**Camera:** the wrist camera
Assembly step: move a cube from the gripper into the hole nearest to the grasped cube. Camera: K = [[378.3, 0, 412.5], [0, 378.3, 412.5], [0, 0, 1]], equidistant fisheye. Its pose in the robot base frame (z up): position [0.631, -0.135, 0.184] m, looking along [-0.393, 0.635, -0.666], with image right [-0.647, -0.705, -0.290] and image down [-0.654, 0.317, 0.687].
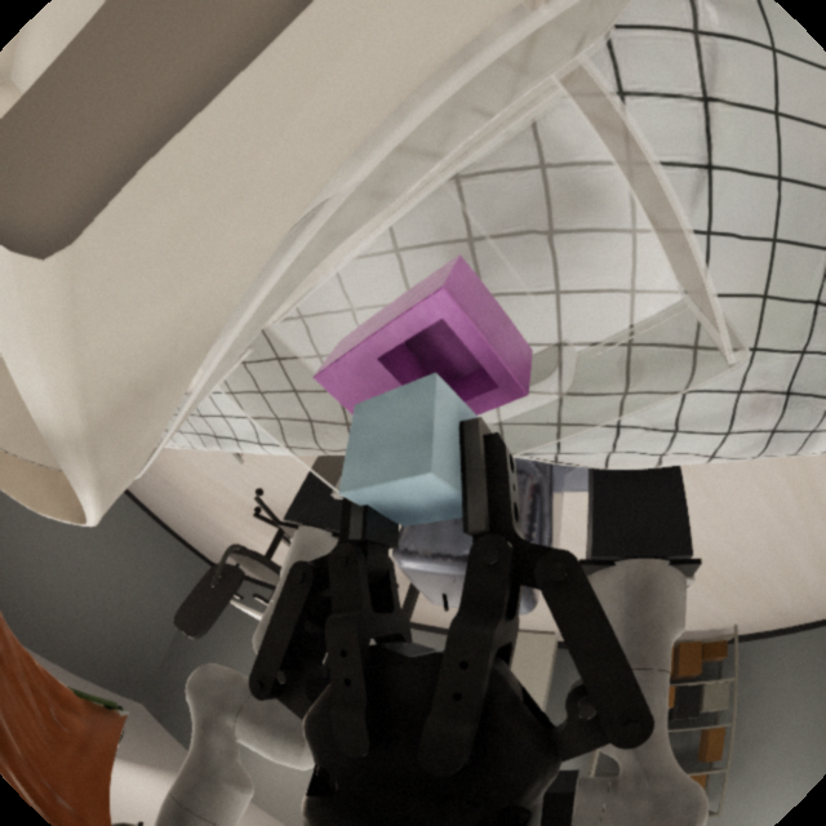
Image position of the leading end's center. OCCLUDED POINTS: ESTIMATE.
[421, 414]
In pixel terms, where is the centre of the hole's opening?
[436, 372]
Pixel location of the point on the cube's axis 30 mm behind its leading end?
[416, 490]
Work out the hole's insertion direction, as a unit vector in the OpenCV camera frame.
[0.29, -0.69, 0.67]
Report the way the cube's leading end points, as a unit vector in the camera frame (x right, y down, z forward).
[0.07, -0.82, 0.57]
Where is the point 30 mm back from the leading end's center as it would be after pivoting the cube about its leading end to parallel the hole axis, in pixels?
[395, 480]
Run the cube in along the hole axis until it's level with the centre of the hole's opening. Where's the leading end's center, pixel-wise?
[437, 375]
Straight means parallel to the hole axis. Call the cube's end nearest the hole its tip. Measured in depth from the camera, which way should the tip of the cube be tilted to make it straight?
Away from the camera
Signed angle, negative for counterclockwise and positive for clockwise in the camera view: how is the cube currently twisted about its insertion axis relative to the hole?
9°
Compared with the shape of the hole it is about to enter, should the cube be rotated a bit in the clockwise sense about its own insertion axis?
No
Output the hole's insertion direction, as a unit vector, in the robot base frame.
[0.00, 0.00, -1.00]
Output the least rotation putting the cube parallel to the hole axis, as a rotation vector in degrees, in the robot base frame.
[-3, 16, 0]
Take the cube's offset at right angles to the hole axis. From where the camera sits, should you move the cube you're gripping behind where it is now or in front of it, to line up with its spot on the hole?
In front
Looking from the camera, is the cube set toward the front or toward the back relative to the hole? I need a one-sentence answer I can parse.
It is set toward the back.
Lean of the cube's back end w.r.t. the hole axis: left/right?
right
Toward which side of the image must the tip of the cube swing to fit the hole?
Right
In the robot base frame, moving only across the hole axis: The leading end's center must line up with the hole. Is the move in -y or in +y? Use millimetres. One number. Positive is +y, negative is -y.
-0.9
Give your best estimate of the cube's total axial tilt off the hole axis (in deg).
16°
